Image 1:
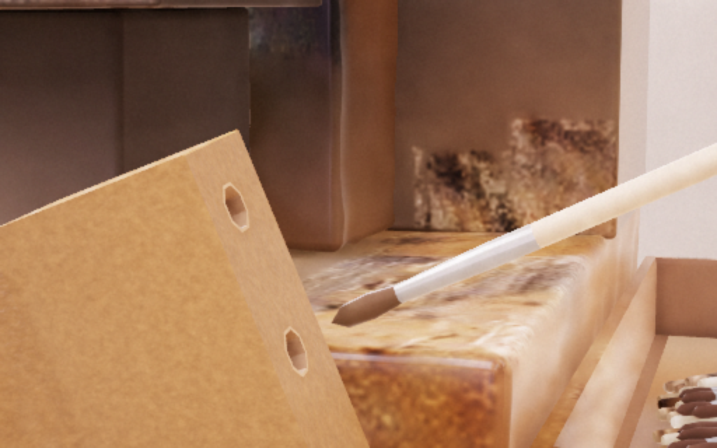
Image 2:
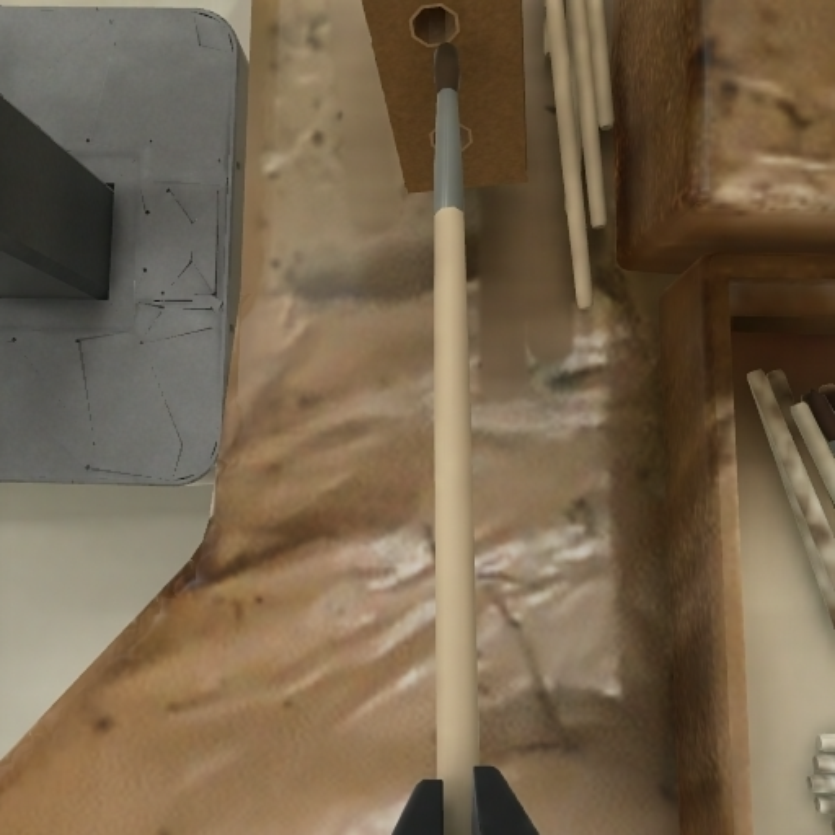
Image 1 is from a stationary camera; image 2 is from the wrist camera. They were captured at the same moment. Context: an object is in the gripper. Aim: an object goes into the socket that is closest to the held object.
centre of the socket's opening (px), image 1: [296, 351]
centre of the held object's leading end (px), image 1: [330, 323]
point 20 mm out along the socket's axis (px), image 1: [372, 326]
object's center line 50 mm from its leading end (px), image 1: [523, 241]
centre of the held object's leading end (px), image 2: [446, 42]
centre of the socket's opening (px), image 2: [434, 25]
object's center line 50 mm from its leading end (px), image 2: [449, 205]
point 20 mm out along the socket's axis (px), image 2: [434, 88]
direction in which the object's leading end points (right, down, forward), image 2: [0.00, -0.88, 0.48]
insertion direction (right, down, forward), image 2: [0.01, -0.91, 0.41]
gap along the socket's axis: 10 mm
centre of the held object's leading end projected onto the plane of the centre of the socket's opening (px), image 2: [446, 12]
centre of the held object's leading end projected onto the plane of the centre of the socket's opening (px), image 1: [295, 335]

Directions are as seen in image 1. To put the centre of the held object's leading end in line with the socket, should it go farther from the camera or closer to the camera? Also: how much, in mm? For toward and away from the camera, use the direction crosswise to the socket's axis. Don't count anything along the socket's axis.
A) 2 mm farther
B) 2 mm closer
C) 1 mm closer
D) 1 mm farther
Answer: B

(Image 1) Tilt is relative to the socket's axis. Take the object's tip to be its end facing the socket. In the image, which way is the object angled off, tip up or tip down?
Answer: Tip down

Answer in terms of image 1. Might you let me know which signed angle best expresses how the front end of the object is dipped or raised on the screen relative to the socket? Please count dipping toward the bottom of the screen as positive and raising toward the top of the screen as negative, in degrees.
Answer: +4.3°

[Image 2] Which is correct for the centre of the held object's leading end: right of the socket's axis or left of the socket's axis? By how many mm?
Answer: right, 3 mm

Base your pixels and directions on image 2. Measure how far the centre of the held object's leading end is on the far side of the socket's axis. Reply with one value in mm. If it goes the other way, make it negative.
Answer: -4
